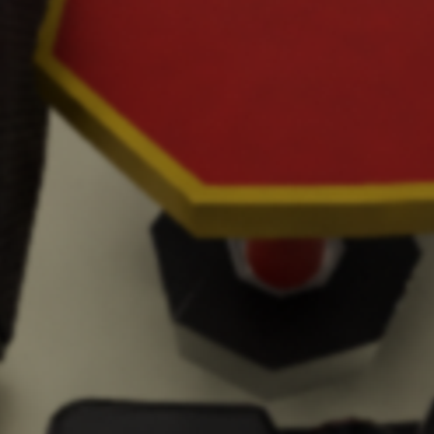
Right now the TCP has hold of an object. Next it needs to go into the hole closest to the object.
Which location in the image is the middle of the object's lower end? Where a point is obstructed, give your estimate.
(283, 262)
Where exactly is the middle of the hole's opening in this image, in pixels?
(285, 242)
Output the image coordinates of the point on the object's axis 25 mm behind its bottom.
(294, 171)
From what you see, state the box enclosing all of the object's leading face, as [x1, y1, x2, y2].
[248, 234, 319, 292]
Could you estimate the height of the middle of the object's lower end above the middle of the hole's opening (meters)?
0.0015
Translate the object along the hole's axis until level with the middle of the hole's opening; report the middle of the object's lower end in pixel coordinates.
(283, 266)
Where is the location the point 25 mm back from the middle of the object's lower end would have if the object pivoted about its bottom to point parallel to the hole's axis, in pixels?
(292, 191)
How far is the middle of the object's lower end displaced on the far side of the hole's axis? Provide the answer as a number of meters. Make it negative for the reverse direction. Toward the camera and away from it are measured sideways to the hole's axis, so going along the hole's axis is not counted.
-0.0046
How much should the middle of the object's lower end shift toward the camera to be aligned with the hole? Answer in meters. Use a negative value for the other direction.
-0.0046
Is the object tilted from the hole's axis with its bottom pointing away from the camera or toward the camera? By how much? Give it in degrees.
8° toward
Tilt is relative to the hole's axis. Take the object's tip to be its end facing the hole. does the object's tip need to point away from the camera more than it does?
yes
